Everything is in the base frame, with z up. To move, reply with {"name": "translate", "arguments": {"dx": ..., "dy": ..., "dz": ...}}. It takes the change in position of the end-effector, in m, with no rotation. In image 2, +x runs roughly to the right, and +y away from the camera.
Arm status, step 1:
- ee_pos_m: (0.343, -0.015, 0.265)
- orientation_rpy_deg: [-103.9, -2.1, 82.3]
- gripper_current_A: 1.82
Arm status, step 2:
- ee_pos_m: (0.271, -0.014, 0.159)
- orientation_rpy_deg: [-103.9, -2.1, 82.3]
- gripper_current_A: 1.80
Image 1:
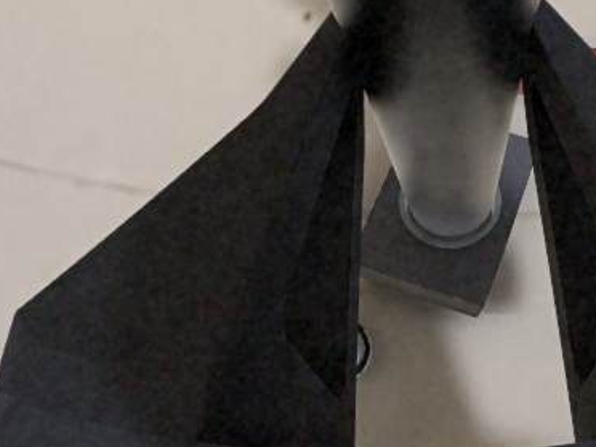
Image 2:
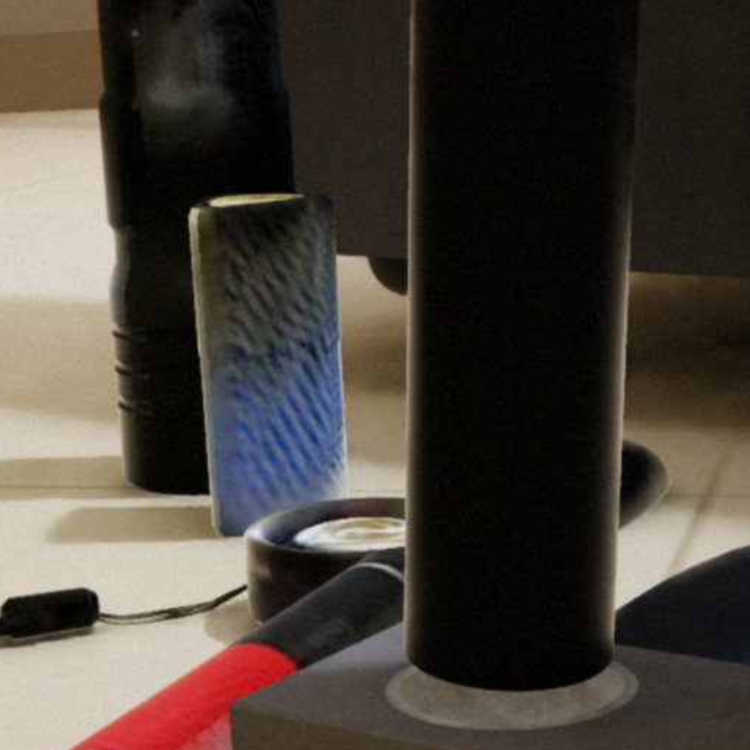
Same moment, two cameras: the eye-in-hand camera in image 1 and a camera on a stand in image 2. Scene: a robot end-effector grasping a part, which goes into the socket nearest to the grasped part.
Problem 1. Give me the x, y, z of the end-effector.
(0.271, -0.014, 0.159)
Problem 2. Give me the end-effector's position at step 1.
(0.343, -0.015, 0.265)
